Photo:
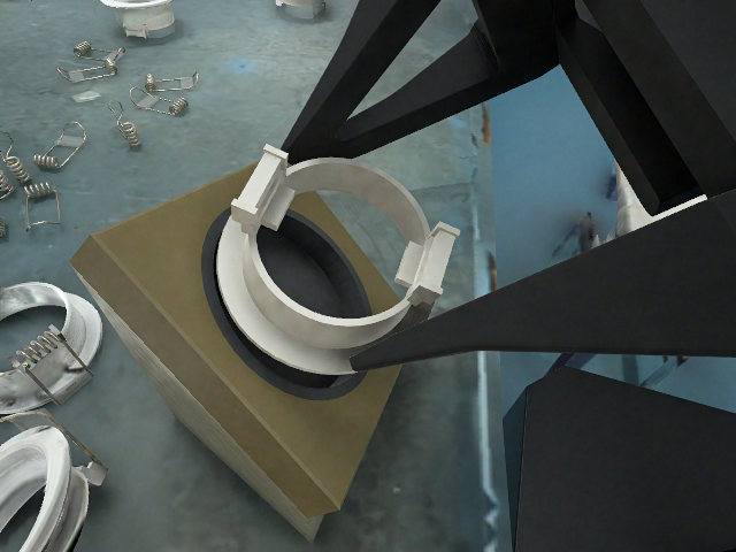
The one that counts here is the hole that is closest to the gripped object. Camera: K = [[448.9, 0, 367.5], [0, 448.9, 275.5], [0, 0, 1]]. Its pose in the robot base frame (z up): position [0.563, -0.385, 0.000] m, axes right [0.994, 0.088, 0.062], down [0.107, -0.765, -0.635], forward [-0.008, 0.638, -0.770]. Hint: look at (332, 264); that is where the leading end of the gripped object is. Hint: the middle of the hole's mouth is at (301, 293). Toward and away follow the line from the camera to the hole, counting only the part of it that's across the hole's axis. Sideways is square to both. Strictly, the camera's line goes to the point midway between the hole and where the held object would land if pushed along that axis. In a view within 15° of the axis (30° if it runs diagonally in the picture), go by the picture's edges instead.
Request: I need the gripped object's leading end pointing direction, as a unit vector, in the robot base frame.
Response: [-0.20, 0.27, -0.94]
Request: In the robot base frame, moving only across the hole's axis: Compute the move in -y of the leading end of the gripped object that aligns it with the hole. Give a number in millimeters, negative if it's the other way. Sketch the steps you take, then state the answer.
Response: Move down in the image ≈ 2.0 mm, along [0.64, -0.55, -0.54]
Move away from the camera ≈ 8.4 mm, along [0.36, 0.83, -0.42]
y: 2.0 × -0.55 + 8.4 × 0.83 = 5.9 mm
Answer: -5.9
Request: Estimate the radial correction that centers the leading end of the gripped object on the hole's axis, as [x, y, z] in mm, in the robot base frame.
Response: [4.4, 5.9, -4.6]
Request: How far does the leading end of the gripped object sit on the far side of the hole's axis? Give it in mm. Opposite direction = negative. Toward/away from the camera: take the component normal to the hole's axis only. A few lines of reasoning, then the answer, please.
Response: Leading end at (332, 264), hole at (301, 293)
Gap along the axis ≈ 22.6 mm
Pushed straight in, it lands at (282, 298)
Its miss has a component of 17.7 px towards the camera
Scale that way ≈ 2.11 px/mm
Offset = 17.7 / 2.11 = 8.4 mm
Answer: -8.4
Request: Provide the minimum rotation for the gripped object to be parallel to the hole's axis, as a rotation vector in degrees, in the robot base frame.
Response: [-17, 30, 12]
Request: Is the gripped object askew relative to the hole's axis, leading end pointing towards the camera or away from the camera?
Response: Away
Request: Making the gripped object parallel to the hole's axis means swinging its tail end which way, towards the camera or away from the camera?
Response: Away
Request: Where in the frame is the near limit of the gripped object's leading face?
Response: (249, 341)
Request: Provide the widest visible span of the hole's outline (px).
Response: 197 px
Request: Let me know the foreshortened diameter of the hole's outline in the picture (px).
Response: 129 px
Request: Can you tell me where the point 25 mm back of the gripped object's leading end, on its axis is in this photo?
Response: (350, 222)
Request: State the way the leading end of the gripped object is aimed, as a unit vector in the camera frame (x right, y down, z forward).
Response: [-0.24, 0.37, 0.90]
